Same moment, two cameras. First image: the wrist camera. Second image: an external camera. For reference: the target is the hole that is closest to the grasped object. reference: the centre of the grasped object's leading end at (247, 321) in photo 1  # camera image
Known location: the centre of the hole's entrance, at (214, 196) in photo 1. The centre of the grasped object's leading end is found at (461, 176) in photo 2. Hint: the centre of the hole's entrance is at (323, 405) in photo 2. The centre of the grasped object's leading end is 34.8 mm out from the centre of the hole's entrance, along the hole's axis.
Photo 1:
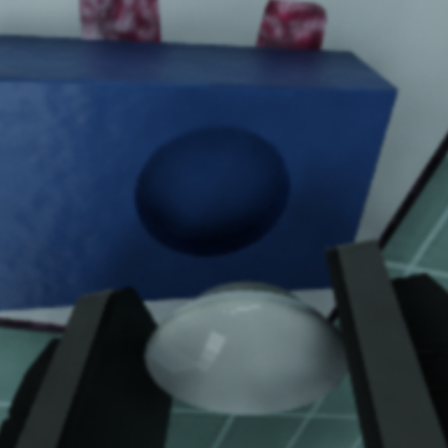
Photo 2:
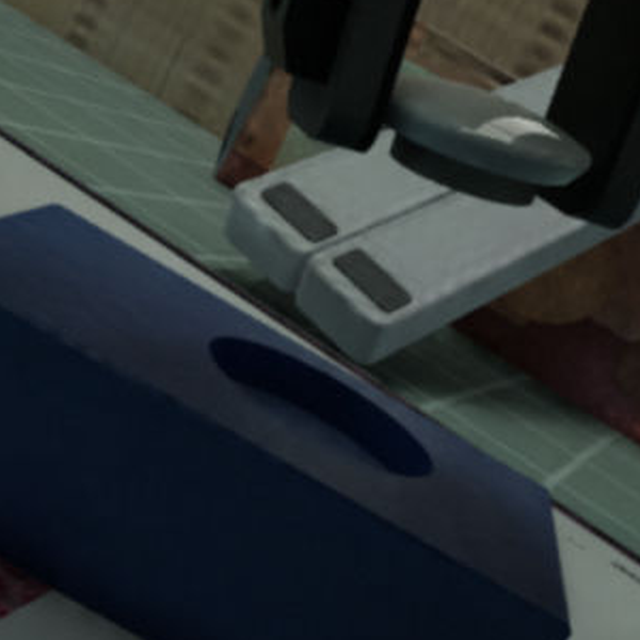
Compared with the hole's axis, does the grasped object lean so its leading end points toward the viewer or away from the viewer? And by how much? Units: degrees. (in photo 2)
away, 7°
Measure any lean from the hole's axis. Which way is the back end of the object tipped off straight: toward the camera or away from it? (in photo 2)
The back end is tipped toward the camera.
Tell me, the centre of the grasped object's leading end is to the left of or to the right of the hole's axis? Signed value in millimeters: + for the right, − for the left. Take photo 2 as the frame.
1
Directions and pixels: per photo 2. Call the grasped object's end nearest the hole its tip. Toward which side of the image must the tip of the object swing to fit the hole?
Left
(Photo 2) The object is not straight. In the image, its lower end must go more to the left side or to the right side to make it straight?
left
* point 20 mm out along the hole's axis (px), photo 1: (229, 258)
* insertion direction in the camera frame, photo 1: [-0.19, -0.55, 0.82]
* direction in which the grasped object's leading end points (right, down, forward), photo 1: [0.01, -0.64, 0.77]
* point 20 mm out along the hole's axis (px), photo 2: (399, 275)
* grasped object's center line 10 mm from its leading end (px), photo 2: (488, 100)
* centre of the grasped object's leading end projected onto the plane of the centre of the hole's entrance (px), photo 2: (326, 407)
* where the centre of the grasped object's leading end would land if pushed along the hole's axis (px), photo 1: (217, 197)
